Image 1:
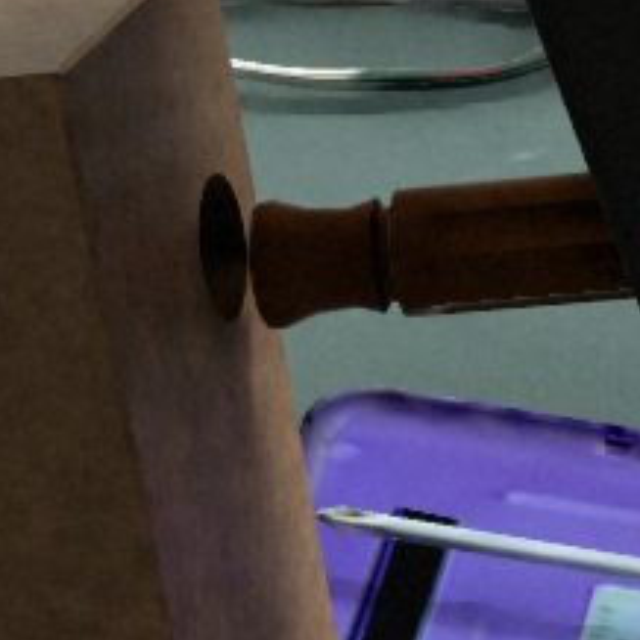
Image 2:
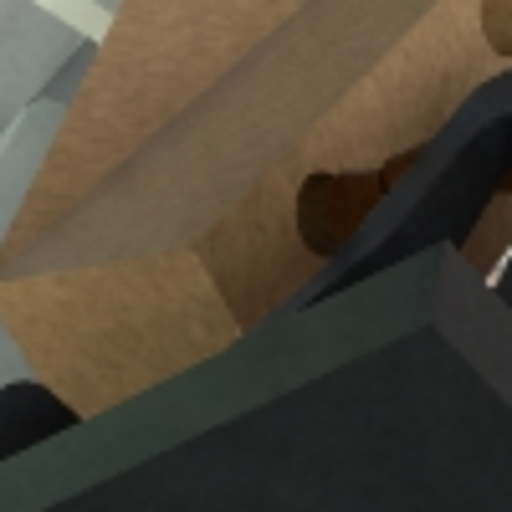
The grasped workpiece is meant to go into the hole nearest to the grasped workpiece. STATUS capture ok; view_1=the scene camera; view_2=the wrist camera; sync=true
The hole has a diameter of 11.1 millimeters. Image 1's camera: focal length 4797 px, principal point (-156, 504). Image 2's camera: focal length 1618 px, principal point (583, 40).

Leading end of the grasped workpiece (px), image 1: (260, 265)
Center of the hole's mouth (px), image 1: (223, 247)
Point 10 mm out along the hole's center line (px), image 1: (353, 235)
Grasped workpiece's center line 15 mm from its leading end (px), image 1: (462, 248)
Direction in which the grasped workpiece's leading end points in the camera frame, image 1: [-0.96, 0.07, 0.27]
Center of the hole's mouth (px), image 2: (325, 214)
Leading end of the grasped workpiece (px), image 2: (349, 208)
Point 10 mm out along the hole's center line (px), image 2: (386, 203)
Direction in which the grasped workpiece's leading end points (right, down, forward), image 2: [-0.80, 0.31, 0.51]
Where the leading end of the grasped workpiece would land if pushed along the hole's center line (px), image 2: (333, 212)
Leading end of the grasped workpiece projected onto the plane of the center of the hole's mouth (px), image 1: (224, 269)

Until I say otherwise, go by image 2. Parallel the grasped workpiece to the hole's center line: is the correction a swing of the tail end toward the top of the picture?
No

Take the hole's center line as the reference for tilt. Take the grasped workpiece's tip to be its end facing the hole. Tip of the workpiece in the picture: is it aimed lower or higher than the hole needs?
lower

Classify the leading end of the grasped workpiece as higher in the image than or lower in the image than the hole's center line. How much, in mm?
0.2 mm higher

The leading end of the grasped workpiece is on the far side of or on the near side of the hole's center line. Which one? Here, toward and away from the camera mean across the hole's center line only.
Far side

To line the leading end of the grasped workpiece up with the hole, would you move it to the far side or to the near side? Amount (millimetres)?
1.6 mm to the near side

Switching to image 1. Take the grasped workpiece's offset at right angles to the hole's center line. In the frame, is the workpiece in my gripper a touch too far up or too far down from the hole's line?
down

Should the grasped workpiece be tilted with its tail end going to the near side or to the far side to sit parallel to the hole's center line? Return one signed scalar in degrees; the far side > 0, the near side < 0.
-7.3
